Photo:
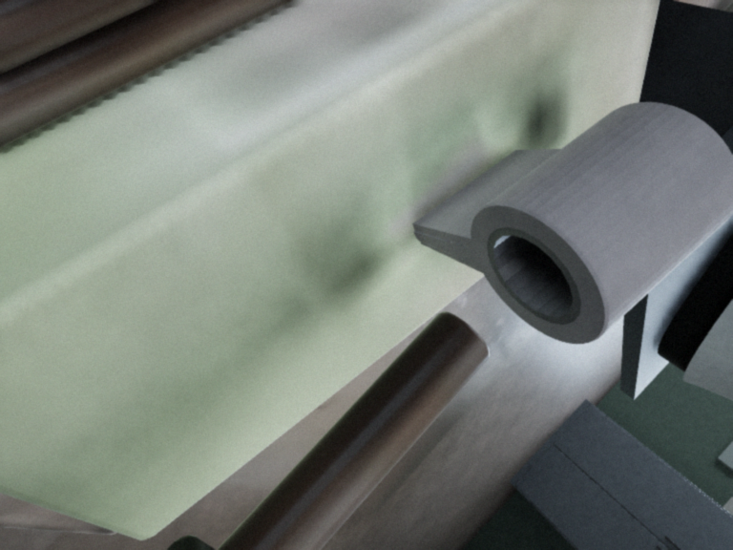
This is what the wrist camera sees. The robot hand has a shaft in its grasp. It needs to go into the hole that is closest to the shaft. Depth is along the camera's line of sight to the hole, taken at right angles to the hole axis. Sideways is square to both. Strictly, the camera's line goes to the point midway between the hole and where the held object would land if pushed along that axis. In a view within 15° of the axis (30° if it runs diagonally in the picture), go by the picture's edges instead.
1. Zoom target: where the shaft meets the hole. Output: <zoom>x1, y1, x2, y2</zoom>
<zoom>210, 110, 650, 550</zoom>
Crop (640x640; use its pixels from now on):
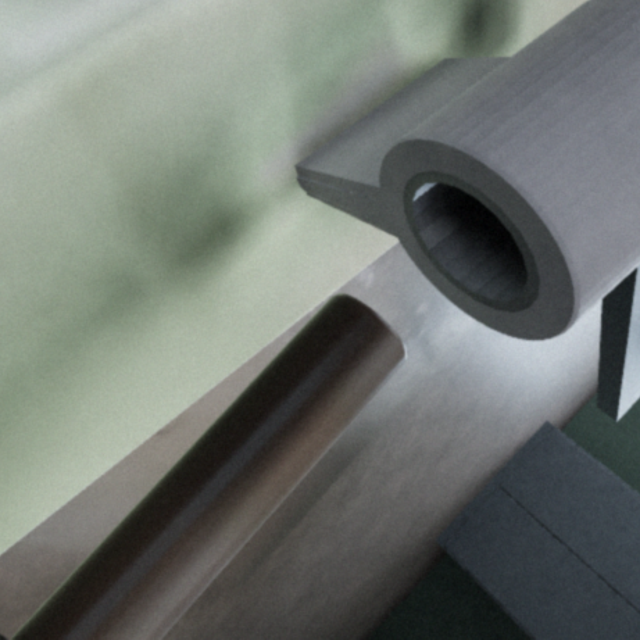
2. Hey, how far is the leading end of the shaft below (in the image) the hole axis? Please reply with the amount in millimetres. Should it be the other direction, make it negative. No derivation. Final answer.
0.4
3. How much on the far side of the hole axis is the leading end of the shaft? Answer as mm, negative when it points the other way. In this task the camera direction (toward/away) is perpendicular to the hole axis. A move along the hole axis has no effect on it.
6.2
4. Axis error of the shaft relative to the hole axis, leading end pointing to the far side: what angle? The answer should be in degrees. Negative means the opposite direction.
-5
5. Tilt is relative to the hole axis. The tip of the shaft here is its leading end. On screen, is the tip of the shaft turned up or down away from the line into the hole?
up
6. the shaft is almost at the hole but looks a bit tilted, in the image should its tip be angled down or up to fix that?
its tip should be angled down.
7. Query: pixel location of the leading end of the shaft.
(372, 323)
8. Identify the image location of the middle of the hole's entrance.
(466, 243)
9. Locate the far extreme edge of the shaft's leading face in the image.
(362, 331)
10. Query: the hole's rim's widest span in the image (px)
147 px
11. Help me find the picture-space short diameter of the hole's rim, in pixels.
73 px
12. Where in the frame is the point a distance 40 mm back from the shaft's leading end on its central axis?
(146, 572)
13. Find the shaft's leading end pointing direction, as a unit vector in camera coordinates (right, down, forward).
[0.69, -0.69, 0.22]
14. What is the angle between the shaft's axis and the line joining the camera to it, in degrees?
74°
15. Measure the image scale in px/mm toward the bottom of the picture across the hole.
8.3
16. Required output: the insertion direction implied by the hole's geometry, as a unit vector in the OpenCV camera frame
[0.78, -0.57, 0.27]
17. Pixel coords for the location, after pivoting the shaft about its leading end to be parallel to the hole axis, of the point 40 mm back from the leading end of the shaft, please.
(113, 536)
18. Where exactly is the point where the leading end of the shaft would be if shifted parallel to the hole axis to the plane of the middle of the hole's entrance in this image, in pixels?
(449, 260)
